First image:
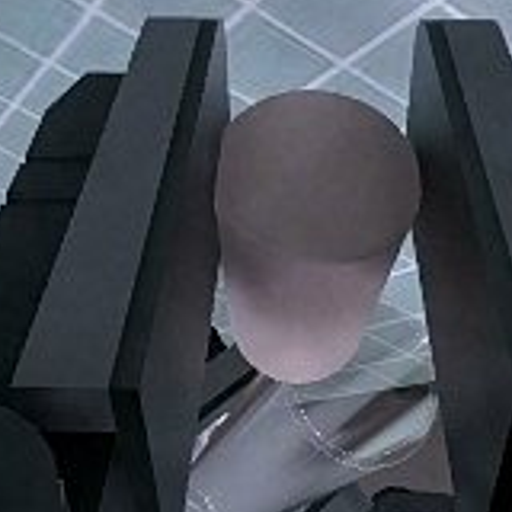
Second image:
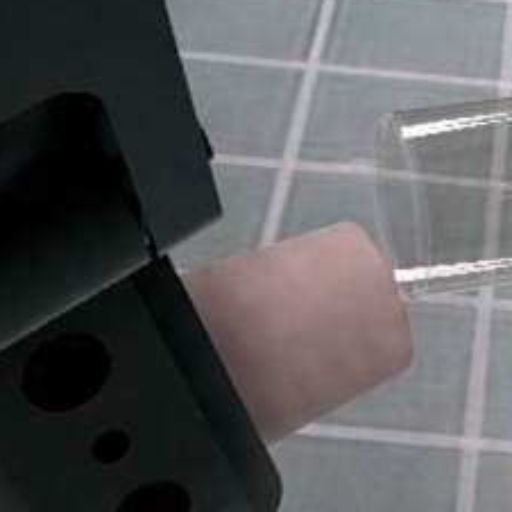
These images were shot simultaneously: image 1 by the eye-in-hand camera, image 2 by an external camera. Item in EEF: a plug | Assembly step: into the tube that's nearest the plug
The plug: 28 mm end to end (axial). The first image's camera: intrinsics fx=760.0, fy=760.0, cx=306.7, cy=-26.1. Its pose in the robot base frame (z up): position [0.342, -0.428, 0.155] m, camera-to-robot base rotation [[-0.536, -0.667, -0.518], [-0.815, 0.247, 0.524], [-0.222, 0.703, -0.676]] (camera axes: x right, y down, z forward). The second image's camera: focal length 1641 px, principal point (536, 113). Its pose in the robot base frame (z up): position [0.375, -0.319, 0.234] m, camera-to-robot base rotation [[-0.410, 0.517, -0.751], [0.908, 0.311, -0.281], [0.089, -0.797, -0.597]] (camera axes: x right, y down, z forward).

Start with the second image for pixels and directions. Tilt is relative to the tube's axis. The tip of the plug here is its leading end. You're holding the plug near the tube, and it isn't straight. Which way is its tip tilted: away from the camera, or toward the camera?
away
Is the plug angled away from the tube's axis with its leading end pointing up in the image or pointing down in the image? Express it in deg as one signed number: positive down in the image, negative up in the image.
-14
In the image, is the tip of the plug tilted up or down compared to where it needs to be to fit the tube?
up
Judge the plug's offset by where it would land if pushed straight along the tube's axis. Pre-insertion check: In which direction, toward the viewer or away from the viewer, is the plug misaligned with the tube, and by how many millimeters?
Toward the viewer, 6 mm
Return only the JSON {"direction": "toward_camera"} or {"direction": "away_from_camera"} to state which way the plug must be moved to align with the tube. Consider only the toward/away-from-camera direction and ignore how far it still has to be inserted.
{"direction": "away_from_camera"}
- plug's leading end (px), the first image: (296, 315)
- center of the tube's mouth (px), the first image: (363, 369)
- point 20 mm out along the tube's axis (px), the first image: (421, 318)
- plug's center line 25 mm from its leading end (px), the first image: (314, 182)
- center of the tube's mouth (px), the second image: (393, 207)
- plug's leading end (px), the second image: (380, 293)
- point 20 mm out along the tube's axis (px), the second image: (192, 236)
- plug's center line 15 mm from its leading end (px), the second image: (235, 356)
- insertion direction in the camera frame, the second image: [0.94, -0.12, 0.31]
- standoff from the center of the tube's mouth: 4 mm
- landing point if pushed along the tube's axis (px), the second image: (417, 287)
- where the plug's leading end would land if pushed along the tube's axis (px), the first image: (290, 324)
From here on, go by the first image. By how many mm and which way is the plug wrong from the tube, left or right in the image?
9 mm left
